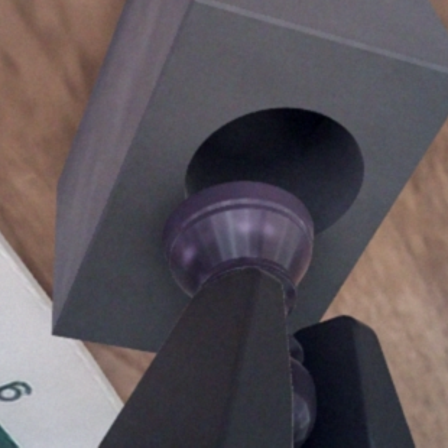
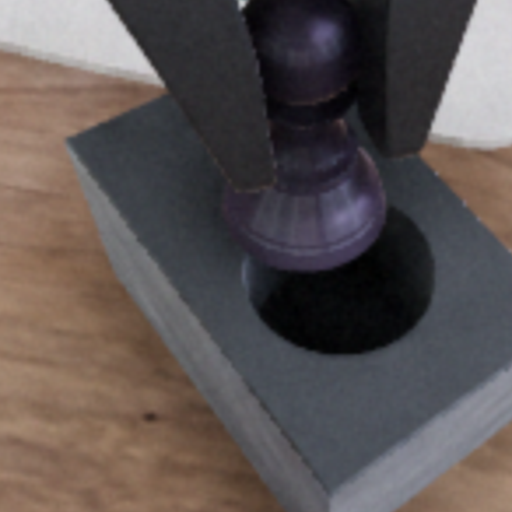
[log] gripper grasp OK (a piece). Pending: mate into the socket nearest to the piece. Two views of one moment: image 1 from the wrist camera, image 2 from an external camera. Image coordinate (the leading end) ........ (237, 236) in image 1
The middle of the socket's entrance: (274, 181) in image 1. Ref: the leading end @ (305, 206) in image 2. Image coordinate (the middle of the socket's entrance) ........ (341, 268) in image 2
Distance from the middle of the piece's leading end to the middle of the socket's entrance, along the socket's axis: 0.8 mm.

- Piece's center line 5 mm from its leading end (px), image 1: (241, 264)
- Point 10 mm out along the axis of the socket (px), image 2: (344, 221)
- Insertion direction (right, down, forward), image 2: [-0.13, 0.49, 0.86]
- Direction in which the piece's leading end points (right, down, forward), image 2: [-0.10, 0.53, 0.84]
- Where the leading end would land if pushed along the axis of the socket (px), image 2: (305, 209)
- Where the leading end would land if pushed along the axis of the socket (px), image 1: (236, 232)
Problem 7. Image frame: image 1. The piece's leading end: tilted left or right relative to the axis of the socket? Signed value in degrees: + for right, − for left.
2
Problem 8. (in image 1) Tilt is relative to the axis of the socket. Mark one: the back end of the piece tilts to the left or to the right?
left
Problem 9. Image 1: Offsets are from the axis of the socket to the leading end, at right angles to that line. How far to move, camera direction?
7 mm toward the camera.
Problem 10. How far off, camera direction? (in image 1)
7 mm too far from the camera.
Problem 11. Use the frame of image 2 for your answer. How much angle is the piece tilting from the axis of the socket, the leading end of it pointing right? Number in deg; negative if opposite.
1
